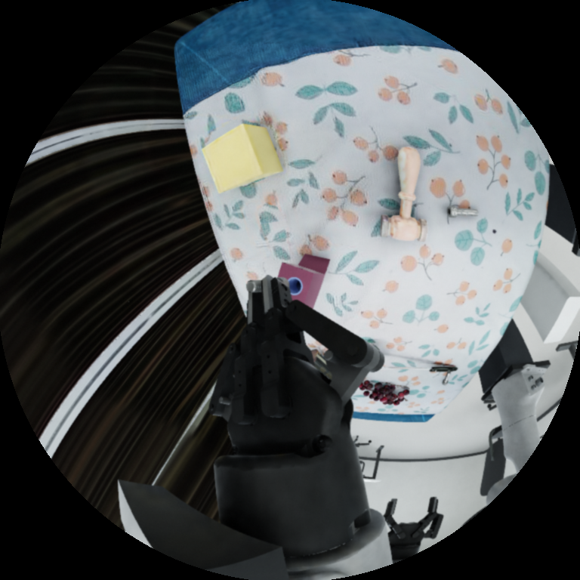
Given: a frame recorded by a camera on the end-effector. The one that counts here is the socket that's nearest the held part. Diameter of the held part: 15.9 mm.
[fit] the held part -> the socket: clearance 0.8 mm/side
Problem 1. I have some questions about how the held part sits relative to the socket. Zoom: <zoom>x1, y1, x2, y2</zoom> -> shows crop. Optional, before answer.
<zoom>220, 220, 330, 330</zoom>
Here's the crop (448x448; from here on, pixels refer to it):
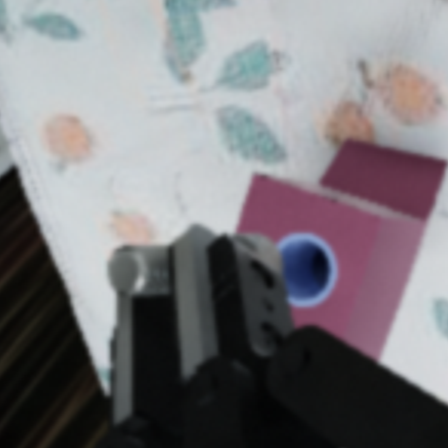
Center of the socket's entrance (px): (302, 269)
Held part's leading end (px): (256, 267)
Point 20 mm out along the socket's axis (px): (273, 272)
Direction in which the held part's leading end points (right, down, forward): [0.48, -0.03, 0.88]
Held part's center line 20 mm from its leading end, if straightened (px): (216, 270)
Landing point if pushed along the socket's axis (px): (320, 263)
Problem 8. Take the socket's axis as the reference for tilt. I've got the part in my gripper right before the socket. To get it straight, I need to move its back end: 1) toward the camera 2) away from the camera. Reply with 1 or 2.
1
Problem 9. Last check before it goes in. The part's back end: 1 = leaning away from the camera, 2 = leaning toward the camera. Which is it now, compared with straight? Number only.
1
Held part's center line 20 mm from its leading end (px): (209, 268)
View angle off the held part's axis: 30.5 degrees
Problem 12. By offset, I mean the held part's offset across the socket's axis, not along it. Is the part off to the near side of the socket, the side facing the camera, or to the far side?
near
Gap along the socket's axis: 0.0427 m
